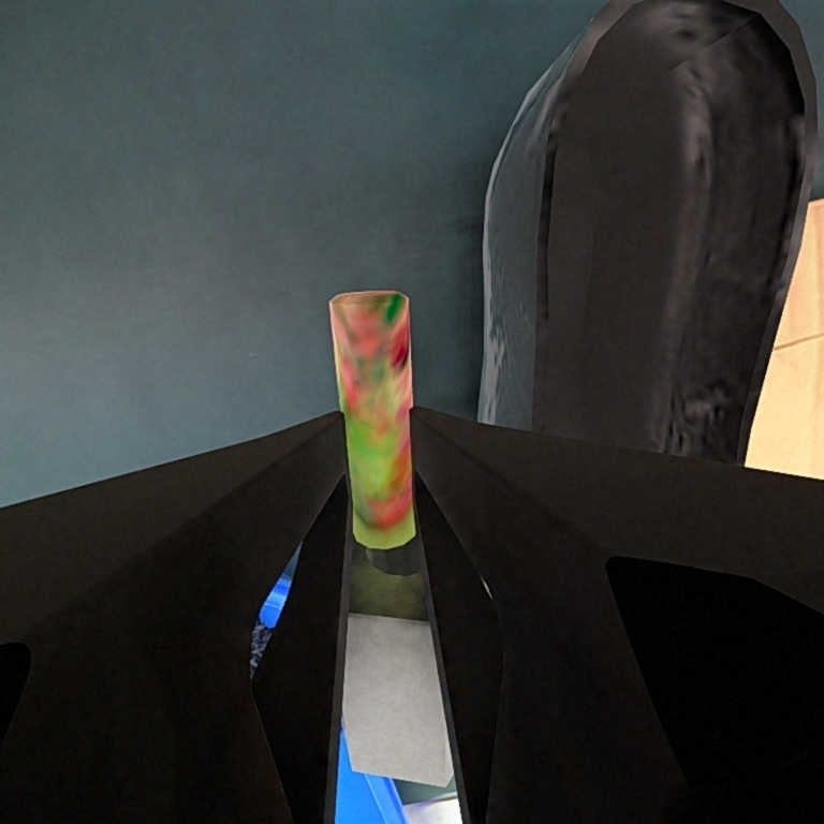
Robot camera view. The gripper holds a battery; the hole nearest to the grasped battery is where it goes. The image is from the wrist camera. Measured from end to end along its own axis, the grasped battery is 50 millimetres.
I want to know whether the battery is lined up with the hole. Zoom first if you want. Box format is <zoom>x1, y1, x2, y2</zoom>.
<zoom>220, 280, 590, 650</zoom>
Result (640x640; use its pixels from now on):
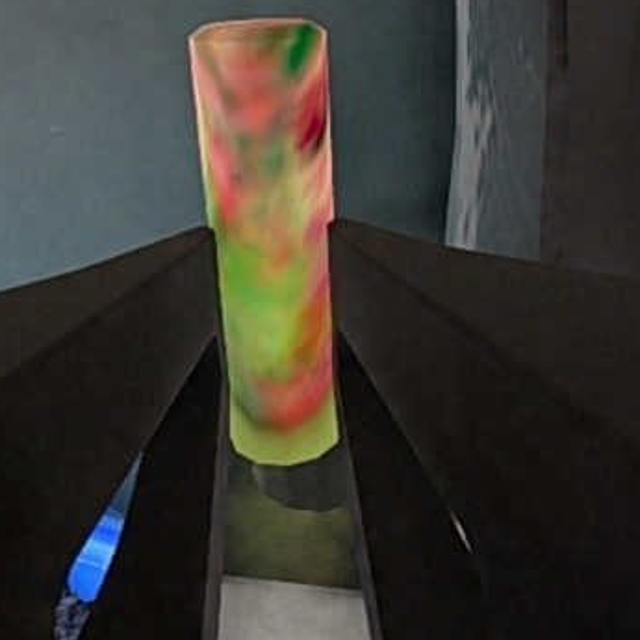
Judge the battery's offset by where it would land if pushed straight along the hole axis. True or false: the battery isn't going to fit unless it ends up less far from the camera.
True
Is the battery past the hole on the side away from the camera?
Yes
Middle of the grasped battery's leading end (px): (286, 436)
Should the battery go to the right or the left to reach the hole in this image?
The right
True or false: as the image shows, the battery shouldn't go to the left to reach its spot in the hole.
True
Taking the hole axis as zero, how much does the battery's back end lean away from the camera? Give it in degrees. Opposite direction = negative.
+3
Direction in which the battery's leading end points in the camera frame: [0.04, 0.94, 0.35]
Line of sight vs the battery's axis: 54°
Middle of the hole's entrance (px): (317, 463)
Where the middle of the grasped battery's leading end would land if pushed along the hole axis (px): (288, 457)
